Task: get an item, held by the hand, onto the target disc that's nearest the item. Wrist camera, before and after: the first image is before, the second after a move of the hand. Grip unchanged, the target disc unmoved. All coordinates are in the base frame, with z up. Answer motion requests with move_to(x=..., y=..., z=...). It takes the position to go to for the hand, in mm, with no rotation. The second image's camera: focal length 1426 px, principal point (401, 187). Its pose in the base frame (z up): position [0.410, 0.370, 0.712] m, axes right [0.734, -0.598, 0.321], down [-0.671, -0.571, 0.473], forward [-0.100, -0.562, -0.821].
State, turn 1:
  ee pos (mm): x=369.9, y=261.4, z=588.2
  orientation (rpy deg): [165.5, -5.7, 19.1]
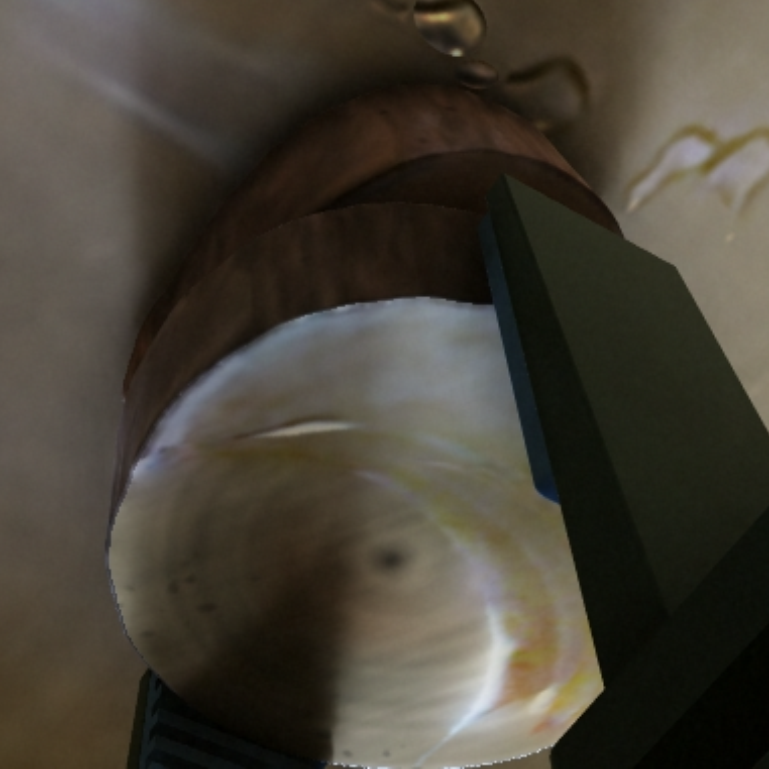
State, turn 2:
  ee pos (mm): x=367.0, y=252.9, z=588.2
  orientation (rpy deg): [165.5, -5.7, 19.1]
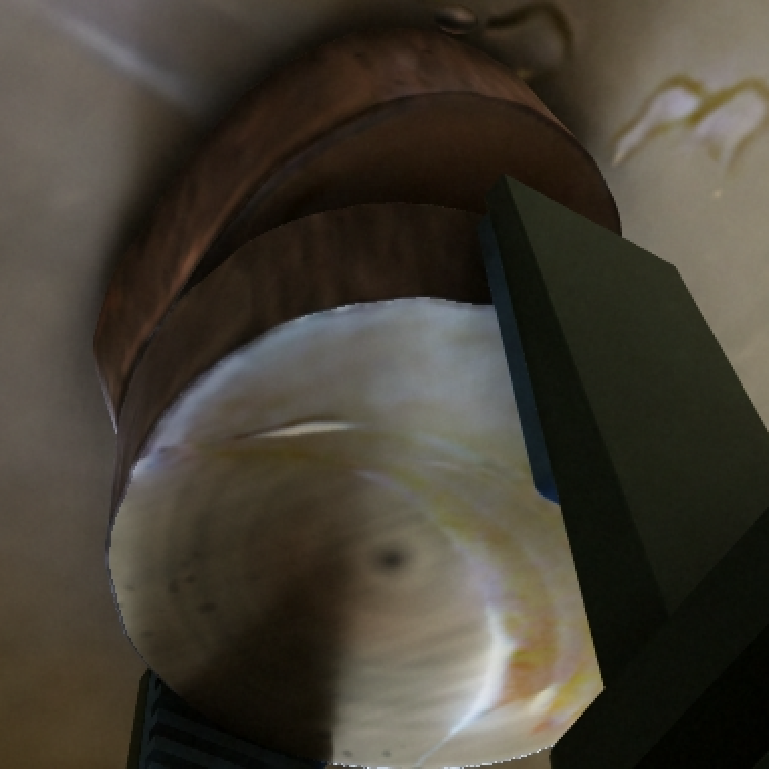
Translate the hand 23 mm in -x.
move_to(x=344.0, y=252.9, z=588.2)
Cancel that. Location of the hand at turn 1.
x=369.9, y=261.4, z=588.2
